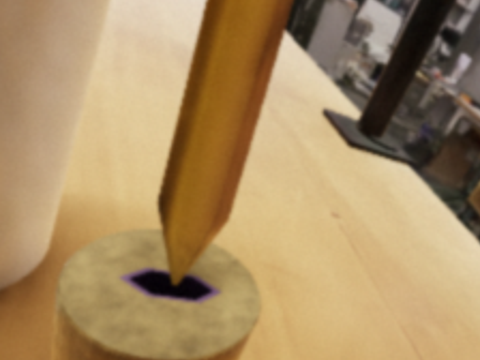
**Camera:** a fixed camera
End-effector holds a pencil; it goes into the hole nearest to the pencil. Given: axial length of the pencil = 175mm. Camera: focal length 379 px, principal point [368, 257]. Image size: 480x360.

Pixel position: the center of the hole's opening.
[173, 285]
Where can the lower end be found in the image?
[174, 284]
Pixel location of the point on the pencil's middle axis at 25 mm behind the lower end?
[208, 161]
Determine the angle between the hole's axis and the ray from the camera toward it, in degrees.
45
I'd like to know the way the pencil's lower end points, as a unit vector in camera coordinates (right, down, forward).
[-0.36, 0.90, 0.24]
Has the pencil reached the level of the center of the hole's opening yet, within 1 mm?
Yes
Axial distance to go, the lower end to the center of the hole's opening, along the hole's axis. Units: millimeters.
0.5 mm
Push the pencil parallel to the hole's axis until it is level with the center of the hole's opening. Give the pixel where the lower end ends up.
[174, 286]
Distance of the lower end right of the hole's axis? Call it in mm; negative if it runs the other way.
+0.2
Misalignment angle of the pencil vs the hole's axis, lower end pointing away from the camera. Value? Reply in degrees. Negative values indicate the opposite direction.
-18
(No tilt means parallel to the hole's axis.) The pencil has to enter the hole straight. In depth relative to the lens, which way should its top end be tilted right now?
Toward the lens
